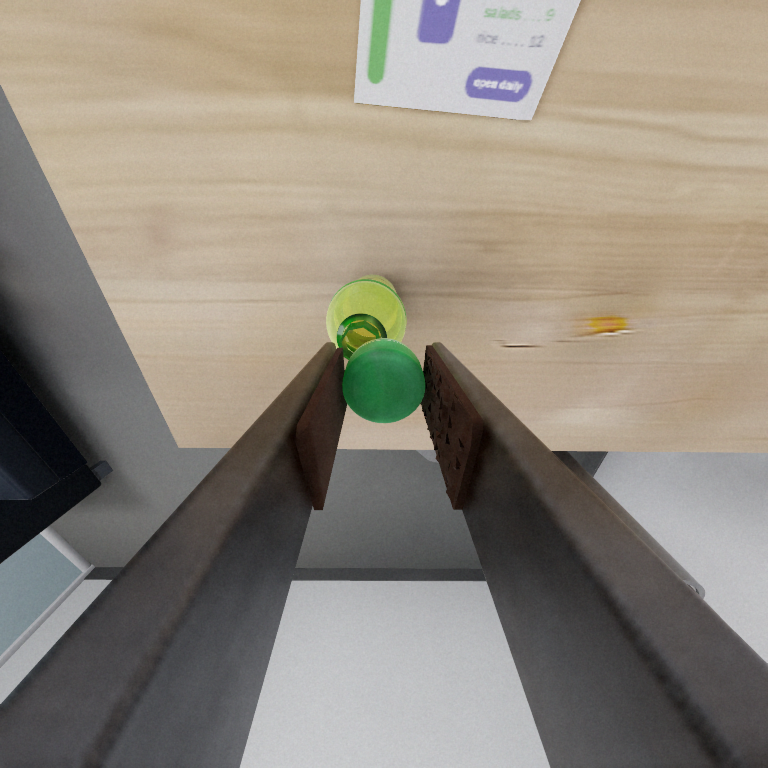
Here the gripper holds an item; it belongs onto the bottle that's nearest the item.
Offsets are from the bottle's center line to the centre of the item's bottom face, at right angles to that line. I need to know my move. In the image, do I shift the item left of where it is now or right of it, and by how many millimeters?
Left of it, 13.0 mm
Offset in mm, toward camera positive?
5.2 mm
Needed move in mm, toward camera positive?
-5.2 mm
